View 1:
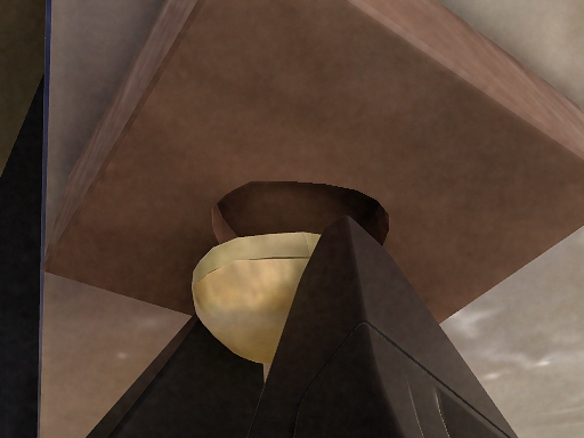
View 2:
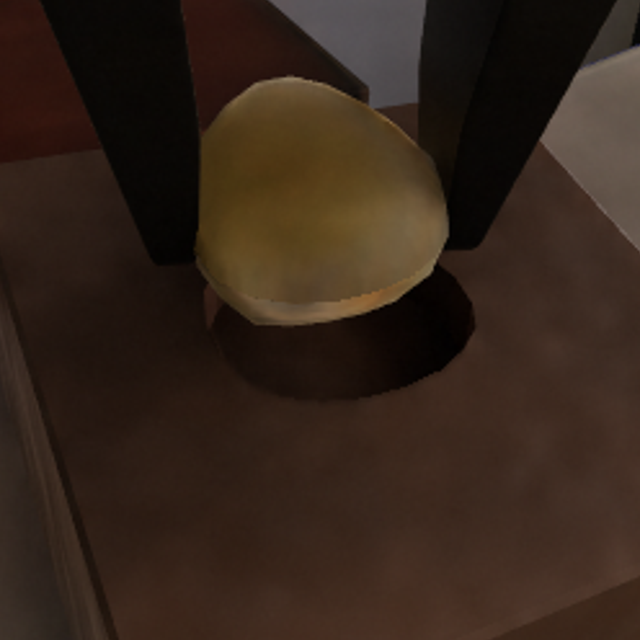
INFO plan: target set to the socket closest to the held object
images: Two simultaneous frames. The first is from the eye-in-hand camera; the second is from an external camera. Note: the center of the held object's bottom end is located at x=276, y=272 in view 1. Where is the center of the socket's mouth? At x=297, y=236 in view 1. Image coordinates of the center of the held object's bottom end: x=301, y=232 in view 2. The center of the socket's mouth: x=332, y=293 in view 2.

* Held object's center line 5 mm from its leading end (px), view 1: x=280, y=299
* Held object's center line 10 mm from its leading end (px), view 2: x=309, y=159
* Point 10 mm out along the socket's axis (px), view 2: x=339, y=217
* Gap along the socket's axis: 6.6 mm
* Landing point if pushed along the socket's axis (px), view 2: x=298, y=282
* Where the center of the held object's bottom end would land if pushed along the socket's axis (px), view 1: x=274, y=240

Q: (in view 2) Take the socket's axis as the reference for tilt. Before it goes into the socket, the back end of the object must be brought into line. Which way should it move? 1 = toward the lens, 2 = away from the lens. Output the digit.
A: 2

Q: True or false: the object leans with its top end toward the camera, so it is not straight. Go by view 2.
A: True

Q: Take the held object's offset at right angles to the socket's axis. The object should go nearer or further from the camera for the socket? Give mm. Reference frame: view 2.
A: Nearer, 1.5 mm.

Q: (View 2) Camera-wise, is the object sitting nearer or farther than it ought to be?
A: farther

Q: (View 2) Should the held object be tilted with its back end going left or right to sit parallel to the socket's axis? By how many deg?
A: Left, 1°

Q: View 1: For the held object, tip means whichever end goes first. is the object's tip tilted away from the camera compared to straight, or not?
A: no

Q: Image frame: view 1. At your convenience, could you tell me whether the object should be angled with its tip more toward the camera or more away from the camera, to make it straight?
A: Away
